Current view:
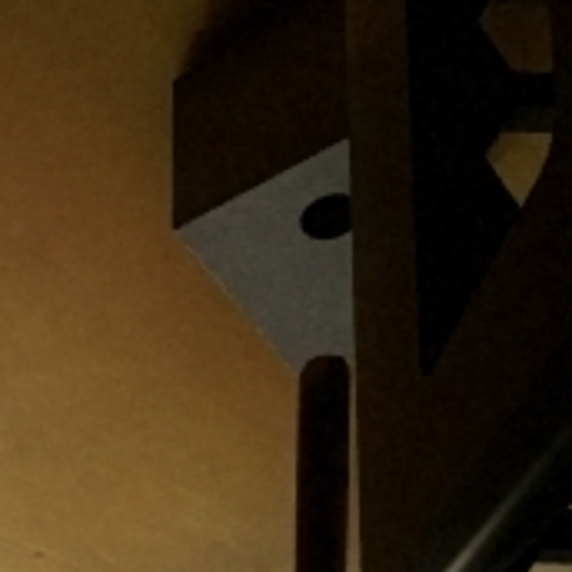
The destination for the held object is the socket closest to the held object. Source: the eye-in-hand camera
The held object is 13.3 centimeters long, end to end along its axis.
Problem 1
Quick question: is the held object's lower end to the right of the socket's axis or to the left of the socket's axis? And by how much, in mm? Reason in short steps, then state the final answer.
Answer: Leading end at [325, 362], socket at [330, 217]
Gap along the axis ≈ 28.4 mm
Pushed straight in, it lands at [321, 221]
Its miss has a component of 8.8 px to the left
Scale that way ≈ 5.7 px/mm
Offset = 8.8 / 5.7 = 1.5 mm
Answer: 1.5 mm left
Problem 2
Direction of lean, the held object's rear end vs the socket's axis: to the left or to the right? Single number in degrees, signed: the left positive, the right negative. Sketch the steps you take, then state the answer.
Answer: Leading end at [325, 362]
30 mm back along its center line: [321, 533]
If it were straight, that would be at [328, 520]
The difference has a component of 7.6 px to the left
At about 5.85 px/mm, that's 7.6 / 5.85 = 1.3 mm
Its rear end leans asin(1.3 / 30) = 2° that way, so its leading end points to the right
Answer: +2
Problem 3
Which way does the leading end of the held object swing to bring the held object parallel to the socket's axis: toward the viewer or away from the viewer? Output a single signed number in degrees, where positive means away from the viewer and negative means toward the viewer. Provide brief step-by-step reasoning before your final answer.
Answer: Leading end at [325, 362]
30 mm back along its center line: [321, 533]
If it were straight, that would be at [328, 520]
The difference has a component of 15.7 px away from the viewer
At about 2.63 px/mm, that's 15.7 / 2.63 = 6.0 mm
Its rear end leans asin(6.0 / 30) = 12° that way, so its leading end points toward the viewer
Answer: +12
